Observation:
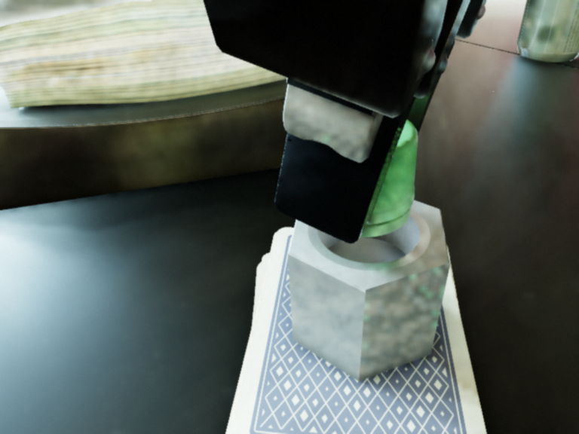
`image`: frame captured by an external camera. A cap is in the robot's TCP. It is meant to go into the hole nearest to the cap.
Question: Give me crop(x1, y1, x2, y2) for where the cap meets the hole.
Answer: crop(250, 110, 460, 320)
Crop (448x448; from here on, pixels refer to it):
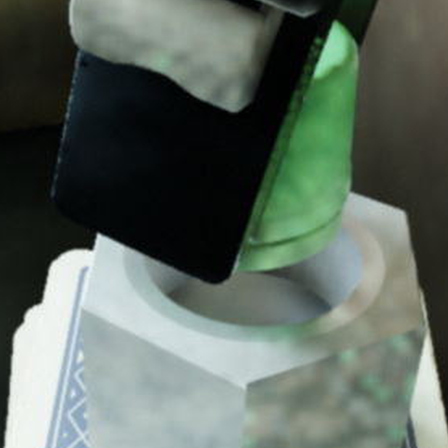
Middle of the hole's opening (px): (251, 254)
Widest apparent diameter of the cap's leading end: 208 px
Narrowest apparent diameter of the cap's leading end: 116 px
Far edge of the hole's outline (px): (254, 193)
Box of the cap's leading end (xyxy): [134, 156, 342, 273]
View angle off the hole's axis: 52°
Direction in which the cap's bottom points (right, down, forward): [0.07, 0.81, 0.58]

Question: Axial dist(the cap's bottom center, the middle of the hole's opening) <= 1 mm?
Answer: No
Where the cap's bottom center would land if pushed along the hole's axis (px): (235, 246)

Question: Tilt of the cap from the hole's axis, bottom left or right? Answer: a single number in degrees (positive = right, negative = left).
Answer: 2

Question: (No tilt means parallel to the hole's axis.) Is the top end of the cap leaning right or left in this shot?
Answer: Left.

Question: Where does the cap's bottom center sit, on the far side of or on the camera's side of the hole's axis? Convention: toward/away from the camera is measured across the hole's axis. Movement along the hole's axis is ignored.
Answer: Far side

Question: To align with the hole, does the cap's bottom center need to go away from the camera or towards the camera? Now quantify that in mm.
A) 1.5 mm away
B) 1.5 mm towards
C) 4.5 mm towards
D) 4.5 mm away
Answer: B

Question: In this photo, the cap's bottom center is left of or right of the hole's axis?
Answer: Left
